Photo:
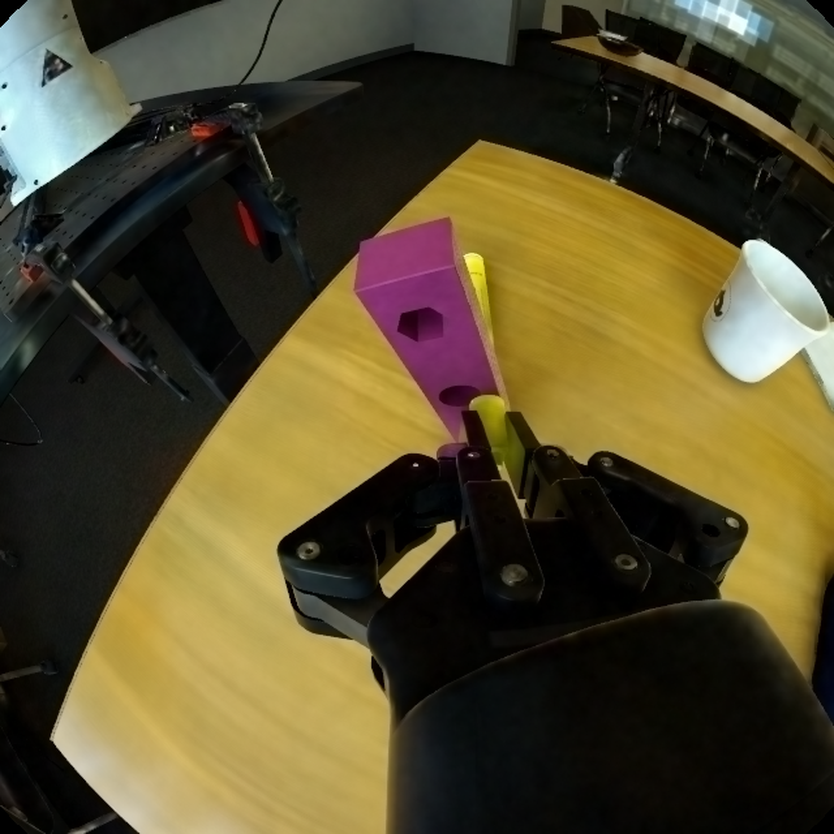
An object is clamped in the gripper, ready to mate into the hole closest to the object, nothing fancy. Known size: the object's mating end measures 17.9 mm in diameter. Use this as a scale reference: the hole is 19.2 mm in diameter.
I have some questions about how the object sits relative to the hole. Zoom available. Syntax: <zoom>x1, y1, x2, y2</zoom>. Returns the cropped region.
<zoom>430, 340, 580, 490</zoom>
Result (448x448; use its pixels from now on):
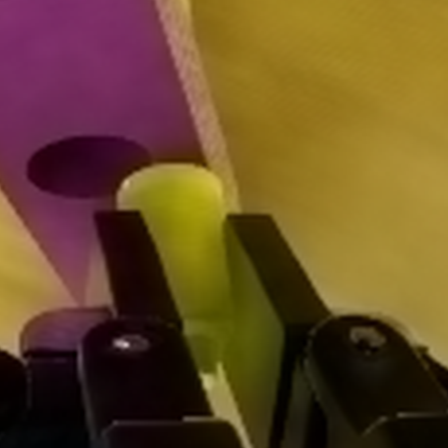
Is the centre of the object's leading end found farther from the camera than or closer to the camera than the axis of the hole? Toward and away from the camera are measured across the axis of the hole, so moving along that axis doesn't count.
farther
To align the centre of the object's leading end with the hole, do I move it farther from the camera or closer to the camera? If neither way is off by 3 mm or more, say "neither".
closer
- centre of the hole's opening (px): [89, 168]
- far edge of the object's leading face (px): [169, 216]
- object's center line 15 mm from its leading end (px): [177, 277]
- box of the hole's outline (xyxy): [25, 135, 153, 198]
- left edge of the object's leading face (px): [117, 194]
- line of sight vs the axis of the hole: 61°
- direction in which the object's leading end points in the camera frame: [0.01, -0.87, 0.49]
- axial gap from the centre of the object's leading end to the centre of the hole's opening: 1.2 mm
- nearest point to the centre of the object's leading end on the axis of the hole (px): [90, 175]
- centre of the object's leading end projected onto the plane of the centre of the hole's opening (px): [168, 183]
